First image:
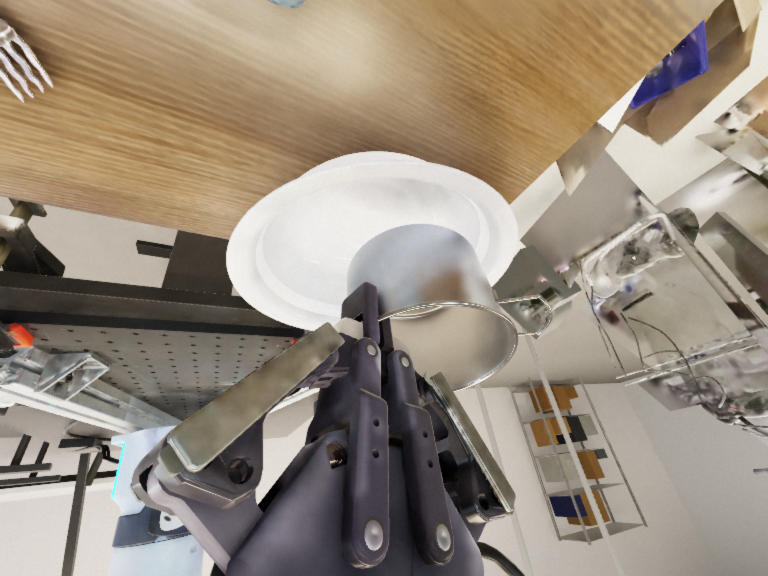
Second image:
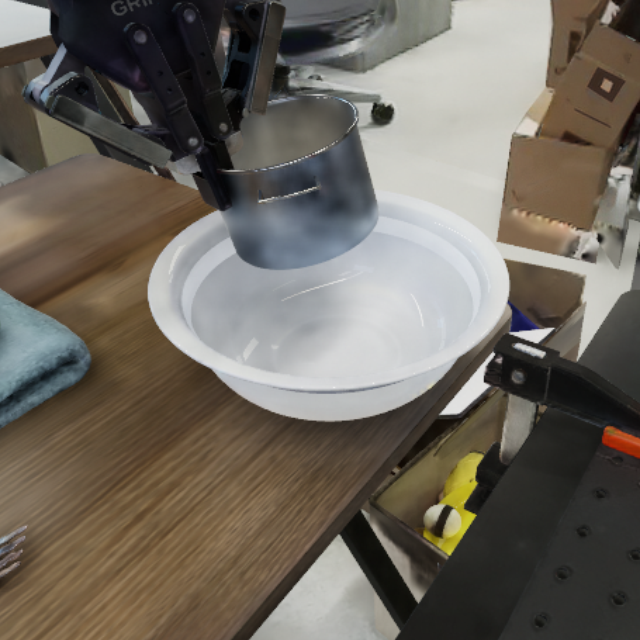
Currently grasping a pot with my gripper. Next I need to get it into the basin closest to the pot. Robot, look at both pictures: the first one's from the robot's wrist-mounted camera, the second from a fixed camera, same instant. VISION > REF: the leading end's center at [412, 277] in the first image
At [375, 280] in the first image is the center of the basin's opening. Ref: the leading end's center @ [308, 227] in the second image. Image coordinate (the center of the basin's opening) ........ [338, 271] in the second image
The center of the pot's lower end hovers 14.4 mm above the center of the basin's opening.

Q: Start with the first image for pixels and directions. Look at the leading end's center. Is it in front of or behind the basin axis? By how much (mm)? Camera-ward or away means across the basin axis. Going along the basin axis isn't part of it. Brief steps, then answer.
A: The first image: leading end at [412, 277], basin at [375, 280]
The second image: leading end at [308, 227], basin at [338, 271]
Let g be the gap along the axis, d the offset away from the first image's camera, and s the offset to the right in the first image
s ≈ 27.1 mm
In the first image it looks 0.6 mm out along the axis: 0.84 g + 0.54 d - 0.04 s = 0.6
In the second image it looks -17.6 mm across the axis (right is positive): 1.0 d + 0.07 s = -17.6
Solving: g = 14.5 mm, d = -19.5 mm
Answer: 19.5 mm in front
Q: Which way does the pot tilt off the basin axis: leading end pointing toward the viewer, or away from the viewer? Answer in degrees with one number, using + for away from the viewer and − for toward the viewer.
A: 13
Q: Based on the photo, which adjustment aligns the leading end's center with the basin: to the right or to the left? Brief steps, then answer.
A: Leading end at [412, 277], basin at [375, 280]
Gap along the axis ≈ 14.4 mm
Pushed straight in, it lands at [408, 260]
Its miss has a component of 36.1 px to the right
Scale that way ≈ 1.33 px/mm
Offset = 36.1 / 1.33 = 27.1 mm
Answer: Left
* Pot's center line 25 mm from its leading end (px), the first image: [417, 303]
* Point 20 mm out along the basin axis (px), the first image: [378, 303]
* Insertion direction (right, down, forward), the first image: [-0.12, -0.85, 0.52]
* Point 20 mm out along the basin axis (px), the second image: [337, 243]
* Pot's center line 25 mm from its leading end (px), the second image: [296, 192]
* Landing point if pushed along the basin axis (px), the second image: [309, 247]
